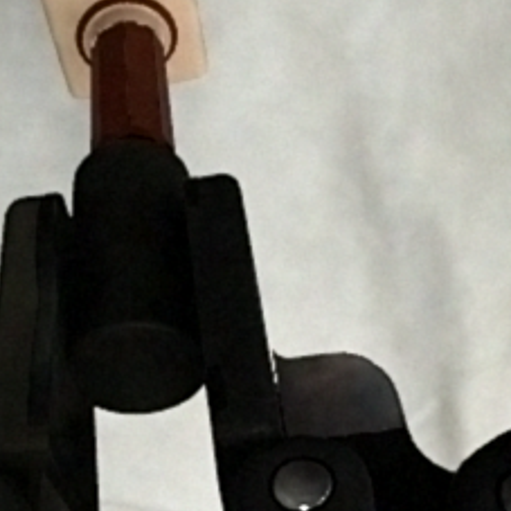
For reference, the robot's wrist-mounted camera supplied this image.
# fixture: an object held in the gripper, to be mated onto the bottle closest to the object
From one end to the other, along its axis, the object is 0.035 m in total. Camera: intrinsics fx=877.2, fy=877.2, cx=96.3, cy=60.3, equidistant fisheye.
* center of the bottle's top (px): [133, 158]
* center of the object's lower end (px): [131, 185]
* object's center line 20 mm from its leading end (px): [134, 283]
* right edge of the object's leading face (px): [190, 182]
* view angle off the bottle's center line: 42°
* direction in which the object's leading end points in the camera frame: [0.01, -0.50, 0.87]
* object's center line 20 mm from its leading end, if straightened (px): [136, 293]
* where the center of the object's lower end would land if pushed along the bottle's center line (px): [130, 155]
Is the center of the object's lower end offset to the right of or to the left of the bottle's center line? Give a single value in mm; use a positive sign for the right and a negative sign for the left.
-0.4
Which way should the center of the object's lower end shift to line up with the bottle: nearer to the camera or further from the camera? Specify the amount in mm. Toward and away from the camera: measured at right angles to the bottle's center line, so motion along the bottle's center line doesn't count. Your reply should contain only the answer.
further, 0.6 mm
